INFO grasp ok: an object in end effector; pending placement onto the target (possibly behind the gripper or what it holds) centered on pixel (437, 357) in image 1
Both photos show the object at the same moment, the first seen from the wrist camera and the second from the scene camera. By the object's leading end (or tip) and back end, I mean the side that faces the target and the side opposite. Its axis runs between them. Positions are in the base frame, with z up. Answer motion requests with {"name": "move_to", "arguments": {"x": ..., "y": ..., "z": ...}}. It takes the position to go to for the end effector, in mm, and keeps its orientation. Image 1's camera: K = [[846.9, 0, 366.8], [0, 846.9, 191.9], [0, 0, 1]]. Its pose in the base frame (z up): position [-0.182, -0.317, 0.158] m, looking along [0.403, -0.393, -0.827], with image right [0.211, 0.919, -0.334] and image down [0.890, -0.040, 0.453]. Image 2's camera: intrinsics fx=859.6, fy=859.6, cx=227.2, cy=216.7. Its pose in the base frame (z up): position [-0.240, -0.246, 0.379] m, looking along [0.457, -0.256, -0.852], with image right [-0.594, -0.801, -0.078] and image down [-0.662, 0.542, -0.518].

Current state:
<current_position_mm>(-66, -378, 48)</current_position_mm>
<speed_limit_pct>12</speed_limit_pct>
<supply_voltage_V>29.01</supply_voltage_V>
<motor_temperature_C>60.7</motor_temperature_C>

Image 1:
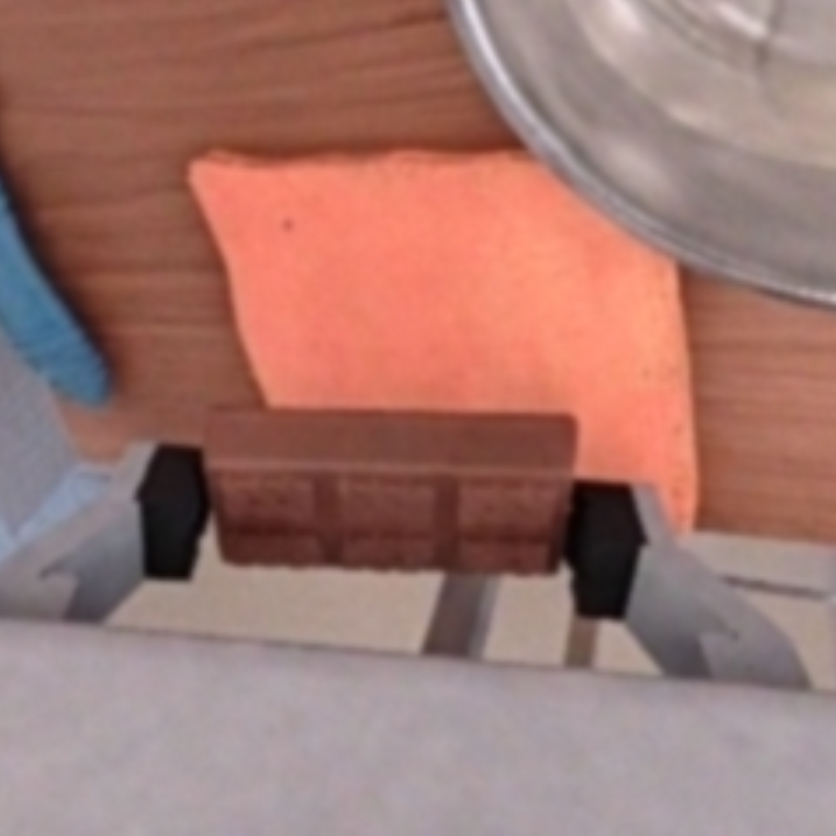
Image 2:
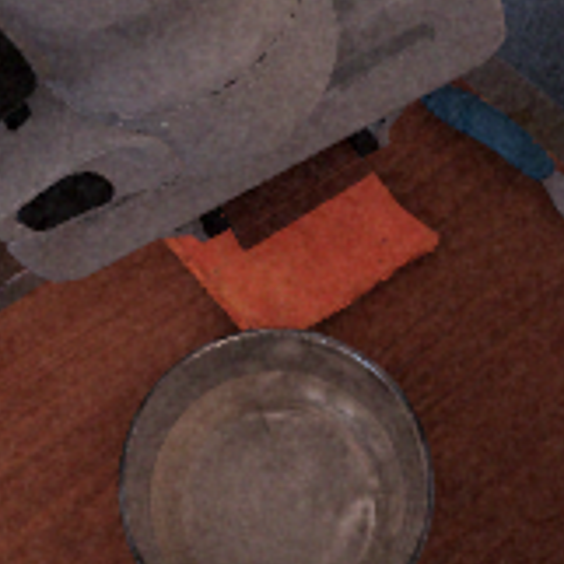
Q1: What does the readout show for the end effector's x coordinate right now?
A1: -66

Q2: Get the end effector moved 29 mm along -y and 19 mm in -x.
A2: {"name": "move_to", "arguments": {"x": -85, "y": -407, "z": 48}}

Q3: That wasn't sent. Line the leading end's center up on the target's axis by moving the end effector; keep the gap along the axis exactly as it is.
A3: {"name": "move_to", "arguments": {"x": -64, "y": -379, "z": 48}}
